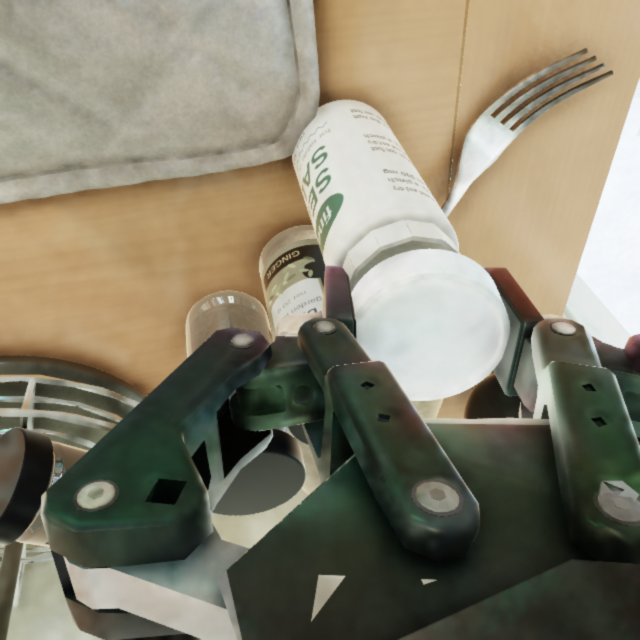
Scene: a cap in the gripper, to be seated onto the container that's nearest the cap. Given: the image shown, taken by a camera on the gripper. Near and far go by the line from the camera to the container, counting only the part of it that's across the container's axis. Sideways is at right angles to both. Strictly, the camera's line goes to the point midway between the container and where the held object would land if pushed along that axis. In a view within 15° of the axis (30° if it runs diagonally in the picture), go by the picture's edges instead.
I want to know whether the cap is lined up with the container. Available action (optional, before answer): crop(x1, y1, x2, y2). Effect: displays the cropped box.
crop(260, 140, 550, 430)
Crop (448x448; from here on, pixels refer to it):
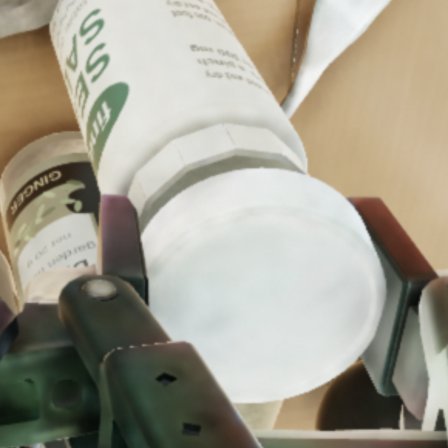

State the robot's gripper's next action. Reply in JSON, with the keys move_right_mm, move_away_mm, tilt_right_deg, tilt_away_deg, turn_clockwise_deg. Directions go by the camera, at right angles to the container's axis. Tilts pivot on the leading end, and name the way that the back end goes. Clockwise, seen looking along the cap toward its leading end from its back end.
{"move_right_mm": -0.5, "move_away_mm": 0.7, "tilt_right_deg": 7, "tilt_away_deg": 12, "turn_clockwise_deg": 0}
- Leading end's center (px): (249, 271)
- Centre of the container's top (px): (225, 228)
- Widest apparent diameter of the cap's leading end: 240 px
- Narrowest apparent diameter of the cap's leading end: 191 px
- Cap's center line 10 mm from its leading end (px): (258, 305)
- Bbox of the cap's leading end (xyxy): [131, 167, 369, 360]
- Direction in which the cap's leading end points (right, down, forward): [0.01, -0.58, 0.81]

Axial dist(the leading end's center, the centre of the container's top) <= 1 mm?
No
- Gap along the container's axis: 13 mm
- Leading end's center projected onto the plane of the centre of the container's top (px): (226, 224)
